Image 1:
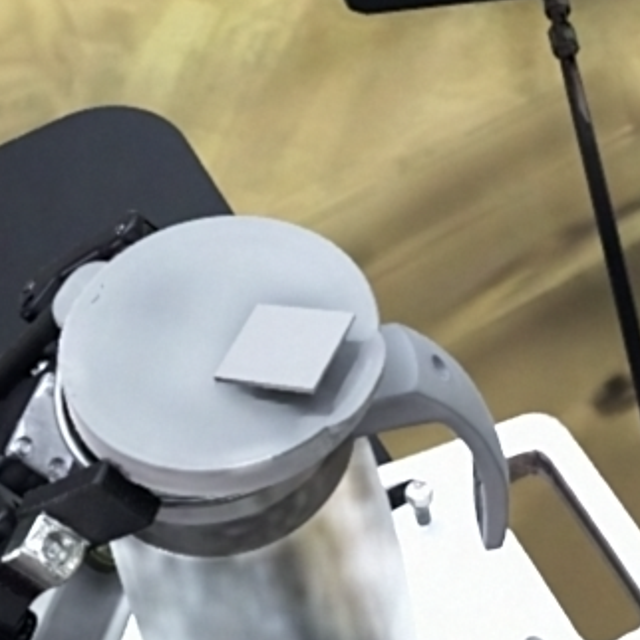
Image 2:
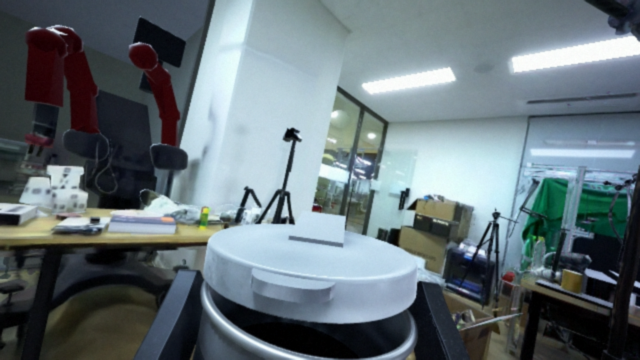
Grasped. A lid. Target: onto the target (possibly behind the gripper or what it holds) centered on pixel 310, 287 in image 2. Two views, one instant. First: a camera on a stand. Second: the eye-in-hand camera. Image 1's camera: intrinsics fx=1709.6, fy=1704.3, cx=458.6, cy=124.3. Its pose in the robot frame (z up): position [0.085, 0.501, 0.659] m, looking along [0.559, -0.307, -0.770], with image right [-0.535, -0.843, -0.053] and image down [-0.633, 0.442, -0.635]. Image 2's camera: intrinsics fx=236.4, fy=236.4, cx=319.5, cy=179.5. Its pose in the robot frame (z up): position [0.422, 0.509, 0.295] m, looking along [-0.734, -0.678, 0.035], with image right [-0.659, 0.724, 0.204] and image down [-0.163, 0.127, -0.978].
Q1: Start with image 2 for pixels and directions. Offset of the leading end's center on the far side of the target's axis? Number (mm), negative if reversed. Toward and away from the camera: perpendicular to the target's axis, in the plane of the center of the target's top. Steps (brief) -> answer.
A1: Image 2: leading end at (311, 270), target at (310, 287)
Image 1: leading end at (225, 362), target at (202, 369)
Let g be the gap along the axis, d the offset away from image 2's camera, and s the offset to the right in image 2
s ≈ -1.4 mm
In image 2 it looks 6.8 mm out along the axis: 0.93 g + 0.38 d = 6.8
In image 1 it looks 6.4 mm across the axis (right is positive): 0.79 d - 0.62 s = 6.4
Solving: g = 4.5 mm, d = 7.0 mm
=> +7.0
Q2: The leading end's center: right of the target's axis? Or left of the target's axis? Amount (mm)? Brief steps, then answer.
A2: Leading end at (311, 270), target at (310, 287)
Gap along the axis ≈ 4.5 mm
Pushed straight on, it lands at (308, 280)
Its miss has a component of 3.4 px left
Scale that way ≈ 2.33 px/mm
Offset = 3.4 / 2.33 = 1.5 mm
=> 1.5 mm left
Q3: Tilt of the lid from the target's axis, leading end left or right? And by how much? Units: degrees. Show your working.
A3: Leading end at (311, 270)
20 mm back along its center line: (316, 225)
If it were straight, that would be at (320, 225)
The difference has a component of 3.9 px left
At about 2.23 px/mm, that's 3.9 / 2.23 = 1.7 mm
Its top leans asin(1.7 / 20) = 5° that way, so its leading end points right
=> 5° right
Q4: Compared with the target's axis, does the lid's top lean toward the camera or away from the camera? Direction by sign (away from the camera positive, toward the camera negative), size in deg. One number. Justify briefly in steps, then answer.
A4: If it were straight, the lid would be seen about 71° from end-on
It's seen about 71° from end-on
Its top leans 71 - 71 = 0°
=> 0
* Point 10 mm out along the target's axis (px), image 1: (196, 350)
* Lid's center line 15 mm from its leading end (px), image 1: (218, 329)
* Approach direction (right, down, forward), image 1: [0.05, 0.64, 0.77]
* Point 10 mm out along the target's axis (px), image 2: (315, 263)
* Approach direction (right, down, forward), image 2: [-0.20, 0.98, -0.03]
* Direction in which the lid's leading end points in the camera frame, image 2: [-0.12, 0.99, -0.04]
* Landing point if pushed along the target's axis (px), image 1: (227, 370)
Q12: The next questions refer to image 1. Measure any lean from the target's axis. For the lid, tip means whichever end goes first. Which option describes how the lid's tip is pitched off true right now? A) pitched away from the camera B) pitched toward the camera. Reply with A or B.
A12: B
